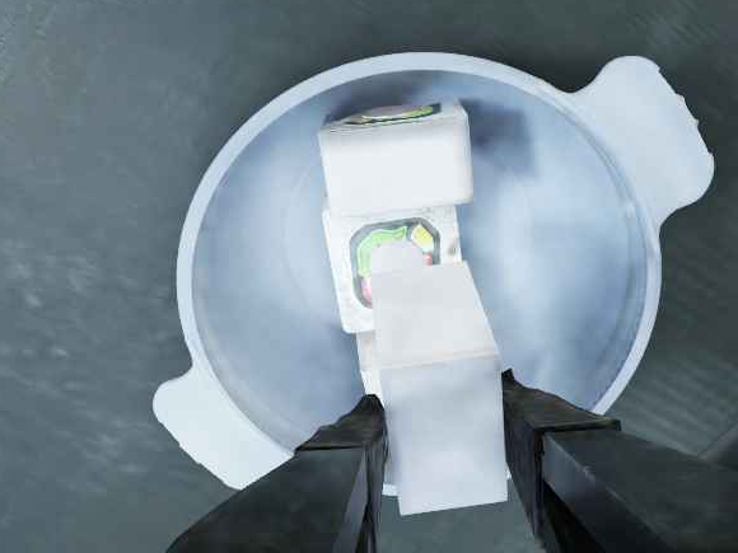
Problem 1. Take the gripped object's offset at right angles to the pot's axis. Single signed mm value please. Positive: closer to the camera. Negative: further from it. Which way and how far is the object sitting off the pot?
-3.1
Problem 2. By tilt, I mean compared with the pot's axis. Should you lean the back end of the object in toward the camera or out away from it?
toward
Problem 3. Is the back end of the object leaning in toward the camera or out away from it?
away
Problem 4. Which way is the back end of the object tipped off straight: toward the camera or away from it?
The back end is tipped away from the camera.
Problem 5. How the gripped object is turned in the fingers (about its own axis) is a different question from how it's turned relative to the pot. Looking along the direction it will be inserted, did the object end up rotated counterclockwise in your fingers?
Yes
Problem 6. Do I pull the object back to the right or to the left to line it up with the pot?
right
